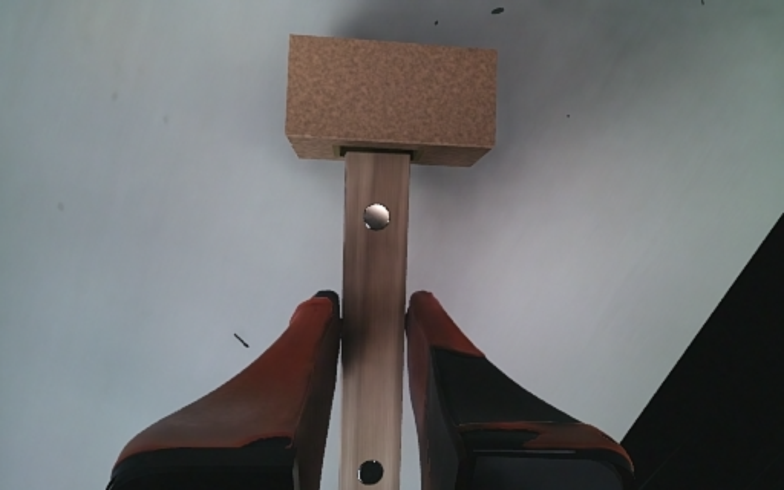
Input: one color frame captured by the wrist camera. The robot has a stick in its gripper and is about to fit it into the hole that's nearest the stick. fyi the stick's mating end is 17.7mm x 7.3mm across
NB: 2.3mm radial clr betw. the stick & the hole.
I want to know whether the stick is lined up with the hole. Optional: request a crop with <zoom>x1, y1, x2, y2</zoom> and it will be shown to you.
<zoom>200, 90, 540, 430</zoom>
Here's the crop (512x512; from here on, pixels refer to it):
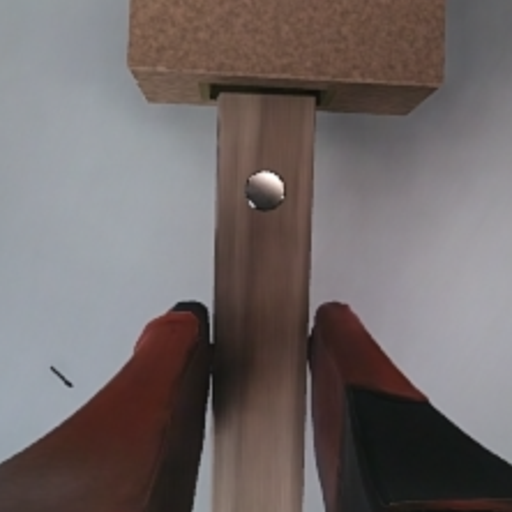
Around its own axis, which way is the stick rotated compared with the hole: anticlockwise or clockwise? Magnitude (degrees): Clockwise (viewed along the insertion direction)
6 degrees clockwise
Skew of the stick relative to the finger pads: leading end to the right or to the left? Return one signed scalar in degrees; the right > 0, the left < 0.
0
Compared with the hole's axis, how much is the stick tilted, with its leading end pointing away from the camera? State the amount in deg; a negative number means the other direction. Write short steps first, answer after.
If it were straight, the stick would be seen about 75° from end-on
It's seen about 83° from end-on
Its rear end leans 83 - 75 = 8° further from the camera, so its leading end points nearer to the camera
Answer: -8
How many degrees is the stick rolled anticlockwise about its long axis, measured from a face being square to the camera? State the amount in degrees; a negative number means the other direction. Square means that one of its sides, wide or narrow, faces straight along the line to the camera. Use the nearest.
-8
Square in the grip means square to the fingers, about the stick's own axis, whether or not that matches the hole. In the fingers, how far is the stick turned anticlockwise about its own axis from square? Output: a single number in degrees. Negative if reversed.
-7
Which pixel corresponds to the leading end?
[266, 95]
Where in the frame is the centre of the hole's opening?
[266, 95]
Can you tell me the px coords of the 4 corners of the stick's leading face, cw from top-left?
[220, 90], [316, 95], [308, 100], [217, 95]
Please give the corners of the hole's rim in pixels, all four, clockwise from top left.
[207, 83], [328, 90], [320, 105], [209, 99]
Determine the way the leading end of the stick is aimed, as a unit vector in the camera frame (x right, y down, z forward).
[0.03, -1.00, -0.08]
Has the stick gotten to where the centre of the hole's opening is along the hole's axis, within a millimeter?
yes
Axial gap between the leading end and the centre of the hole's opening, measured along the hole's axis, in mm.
0.9 mm
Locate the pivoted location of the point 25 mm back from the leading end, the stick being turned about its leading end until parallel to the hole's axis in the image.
[261, 228]
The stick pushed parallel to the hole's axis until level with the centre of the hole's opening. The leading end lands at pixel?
[266, 90]
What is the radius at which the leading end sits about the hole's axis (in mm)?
3.4
